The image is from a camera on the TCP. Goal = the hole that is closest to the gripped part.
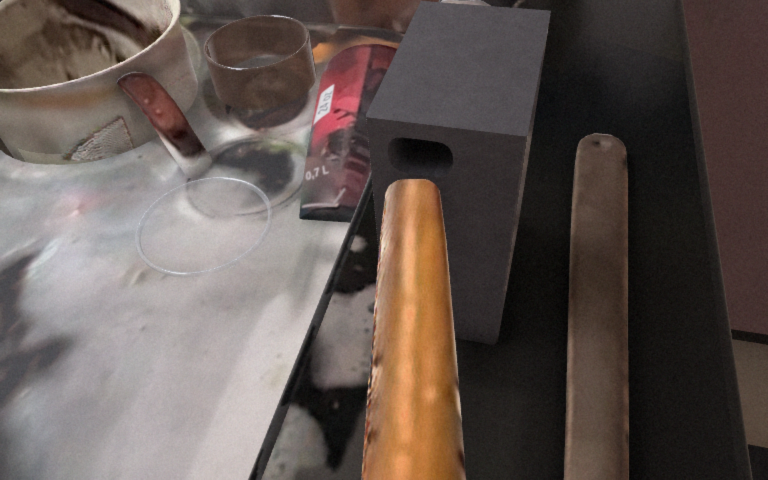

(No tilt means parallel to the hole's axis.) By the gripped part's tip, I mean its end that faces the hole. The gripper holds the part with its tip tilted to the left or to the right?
The tip is tilted to the left.
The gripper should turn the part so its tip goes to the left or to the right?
So the tip goes to the right.
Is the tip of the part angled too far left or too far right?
Too far left
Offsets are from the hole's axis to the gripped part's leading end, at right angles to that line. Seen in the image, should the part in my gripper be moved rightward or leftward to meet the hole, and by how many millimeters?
Leftward, 1 mm
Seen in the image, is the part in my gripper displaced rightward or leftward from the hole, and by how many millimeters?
Rightward, 1 mm
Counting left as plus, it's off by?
-1 mm
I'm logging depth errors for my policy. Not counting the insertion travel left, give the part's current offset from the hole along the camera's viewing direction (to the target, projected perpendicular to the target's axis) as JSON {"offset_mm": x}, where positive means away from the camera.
{"offset_mm": -3}
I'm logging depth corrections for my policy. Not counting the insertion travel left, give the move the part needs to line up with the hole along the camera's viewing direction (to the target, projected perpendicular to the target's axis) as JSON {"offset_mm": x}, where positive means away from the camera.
{"offset_mm": 3}
